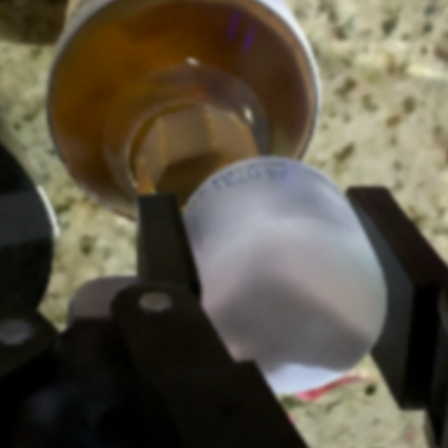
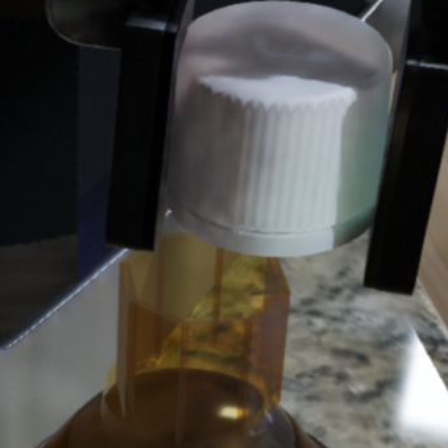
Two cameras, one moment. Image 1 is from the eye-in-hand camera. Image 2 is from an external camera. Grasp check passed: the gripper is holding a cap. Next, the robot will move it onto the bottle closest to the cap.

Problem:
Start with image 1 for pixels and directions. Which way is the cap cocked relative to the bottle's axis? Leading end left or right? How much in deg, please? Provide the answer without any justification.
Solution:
1° right
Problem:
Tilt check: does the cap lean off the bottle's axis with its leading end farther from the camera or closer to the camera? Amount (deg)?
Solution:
1° farther
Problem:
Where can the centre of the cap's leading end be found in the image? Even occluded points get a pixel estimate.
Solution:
[266, 239]
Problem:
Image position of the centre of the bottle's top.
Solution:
[207, 207]
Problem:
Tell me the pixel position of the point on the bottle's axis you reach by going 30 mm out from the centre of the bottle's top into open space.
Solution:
[221, 288]
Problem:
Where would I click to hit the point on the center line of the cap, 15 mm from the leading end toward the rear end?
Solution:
[277, 281]
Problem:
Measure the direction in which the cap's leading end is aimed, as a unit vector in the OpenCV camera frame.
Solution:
[0.04, -0.36, 0.93]
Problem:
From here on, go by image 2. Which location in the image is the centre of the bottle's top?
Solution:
[204, 276]
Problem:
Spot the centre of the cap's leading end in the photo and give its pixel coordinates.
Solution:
[271, 198]
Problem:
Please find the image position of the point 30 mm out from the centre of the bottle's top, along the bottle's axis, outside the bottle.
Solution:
[213, 100]
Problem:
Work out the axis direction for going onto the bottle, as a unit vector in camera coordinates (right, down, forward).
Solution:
[0.01, 0.83, 0.55]
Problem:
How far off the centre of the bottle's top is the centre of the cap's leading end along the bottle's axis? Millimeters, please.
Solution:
14.5 mm
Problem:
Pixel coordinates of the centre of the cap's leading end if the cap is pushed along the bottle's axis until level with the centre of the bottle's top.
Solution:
[265, 280]
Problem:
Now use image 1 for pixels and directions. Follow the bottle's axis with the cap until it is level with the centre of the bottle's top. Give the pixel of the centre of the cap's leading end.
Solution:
[256, 204]
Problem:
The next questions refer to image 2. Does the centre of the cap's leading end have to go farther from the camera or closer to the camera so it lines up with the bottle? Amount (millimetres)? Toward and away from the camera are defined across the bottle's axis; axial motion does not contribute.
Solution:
0.1 mm farther
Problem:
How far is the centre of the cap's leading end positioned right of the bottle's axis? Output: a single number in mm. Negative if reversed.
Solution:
+9.0
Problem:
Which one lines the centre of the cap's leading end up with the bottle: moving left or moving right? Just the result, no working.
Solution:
left
